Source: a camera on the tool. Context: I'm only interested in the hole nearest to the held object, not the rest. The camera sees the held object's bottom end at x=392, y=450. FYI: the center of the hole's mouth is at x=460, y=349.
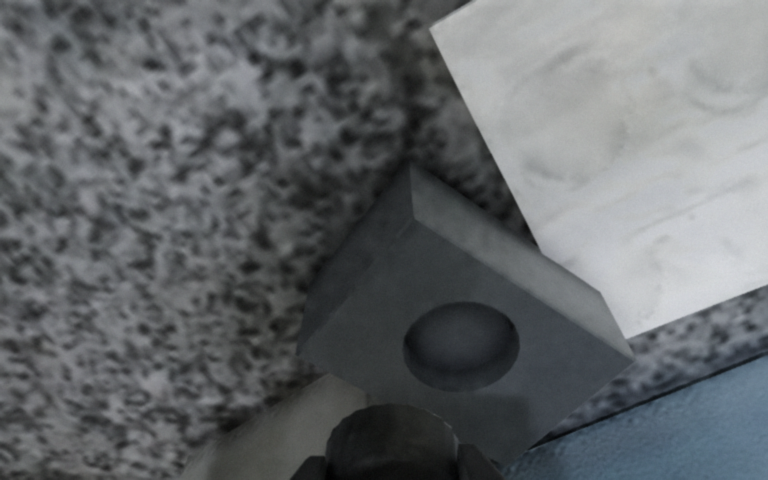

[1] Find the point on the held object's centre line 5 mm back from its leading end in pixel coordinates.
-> x=392, y=471
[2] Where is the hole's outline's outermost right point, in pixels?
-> x=520, y=344
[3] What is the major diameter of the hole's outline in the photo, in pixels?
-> 118 px
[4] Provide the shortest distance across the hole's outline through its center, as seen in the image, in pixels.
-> 90 px
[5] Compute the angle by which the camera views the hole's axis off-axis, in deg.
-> 40.8°
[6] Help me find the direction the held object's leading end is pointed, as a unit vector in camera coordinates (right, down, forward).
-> [0.01, -0.48, 0.88]
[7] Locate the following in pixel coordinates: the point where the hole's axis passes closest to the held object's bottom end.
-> x=477, y=451
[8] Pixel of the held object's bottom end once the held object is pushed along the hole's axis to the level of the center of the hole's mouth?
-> x=391, y=348
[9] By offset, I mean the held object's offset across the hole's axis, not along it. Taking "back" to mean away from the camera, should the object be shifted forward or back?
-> back
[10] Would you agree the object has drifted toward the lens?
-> Yes
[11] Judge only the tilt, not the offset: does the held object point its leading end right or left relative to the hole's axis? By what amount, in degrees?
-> right, 0.2°
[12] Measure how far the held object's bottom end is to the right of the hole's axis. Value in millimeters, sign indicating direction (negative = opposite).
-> -16.1
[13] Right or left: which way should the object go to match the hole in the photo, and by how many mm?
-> Right, 16.1 mm
